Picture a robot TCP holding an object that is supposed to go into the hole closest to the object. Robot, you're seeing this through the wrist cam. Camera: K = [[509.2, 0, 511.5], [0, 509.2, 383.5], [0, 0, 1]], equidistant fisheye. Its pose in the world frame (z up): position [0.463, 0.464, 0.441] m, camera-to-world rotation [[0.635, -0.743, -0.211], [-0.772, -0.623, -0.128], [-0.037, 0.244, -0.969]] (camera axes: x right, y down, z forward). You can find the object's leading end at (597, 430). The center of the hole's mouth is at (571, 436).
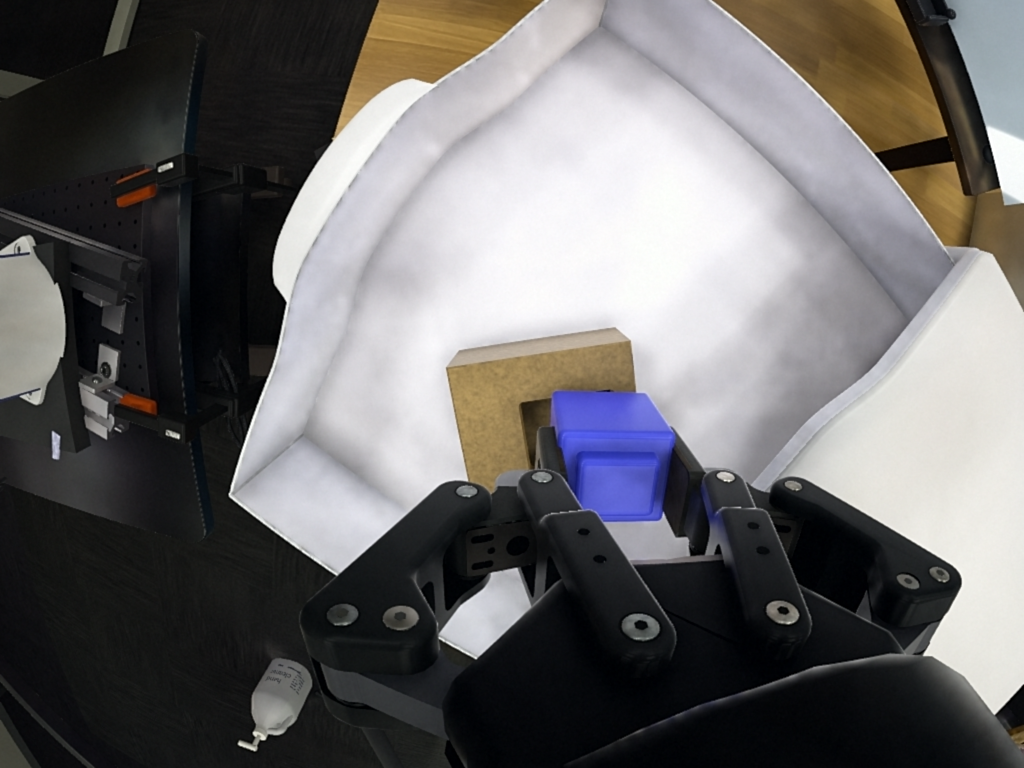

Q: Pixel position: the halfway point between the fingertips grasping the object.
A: (603, 450)
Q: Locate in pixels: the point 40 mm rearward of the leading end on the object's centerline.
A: (614, 481)
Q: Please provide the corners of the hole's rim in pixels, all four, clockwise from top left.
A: (517, 402), (614, 388), (622, 467), (530, 481)
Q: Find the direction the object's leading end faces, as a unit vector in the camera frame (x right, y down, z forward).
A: [0.02, -0.31, 0.95]
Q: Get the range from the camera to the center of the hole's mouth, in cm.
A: 19.6 cm
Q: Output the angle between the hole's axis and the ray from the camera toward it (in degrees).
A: 21°
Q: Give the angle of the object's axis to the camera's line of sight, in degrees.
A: 24°
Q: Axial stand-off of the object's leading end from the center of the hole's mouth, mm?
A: 3.1 mm
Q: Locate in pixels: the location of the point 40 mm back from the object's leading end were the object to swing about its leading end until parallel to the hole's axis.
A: (613, 474)
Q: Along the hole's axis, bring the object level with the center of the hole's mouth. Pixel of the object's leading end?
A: (596, 427)
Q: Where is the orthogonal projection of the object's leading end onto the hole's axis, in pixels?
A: (572, 439)
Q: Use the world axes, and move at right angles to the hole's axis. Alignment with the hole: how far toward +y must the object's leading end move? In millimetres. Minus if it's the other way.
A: 5.0
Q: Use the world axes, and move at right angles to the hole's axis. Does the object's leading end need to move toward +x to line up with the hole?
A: No
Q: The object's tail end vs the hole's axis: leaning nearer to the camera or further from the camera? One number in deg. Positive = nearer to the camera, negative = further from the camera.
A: -4
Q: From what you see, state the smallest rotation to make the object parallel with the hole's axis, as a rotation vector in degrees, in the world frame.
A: [-3, 2, 0]
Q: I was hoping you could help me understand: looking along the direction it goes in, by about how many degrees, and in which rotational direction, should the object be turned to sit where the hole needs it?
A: 10° counterclockwise
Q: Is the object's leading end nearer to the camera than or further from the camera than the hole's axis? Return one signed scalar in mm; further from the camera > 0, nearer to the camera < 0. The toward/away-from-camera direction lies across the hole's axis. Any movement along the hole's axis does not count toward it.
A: -0.5
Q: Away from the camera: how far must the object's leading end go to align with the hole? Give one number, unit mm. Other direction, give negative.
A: 0.5
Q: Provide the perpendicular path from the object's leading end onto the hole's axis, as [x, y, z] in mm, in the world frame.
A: [-8.7, 5.0, 0.0]
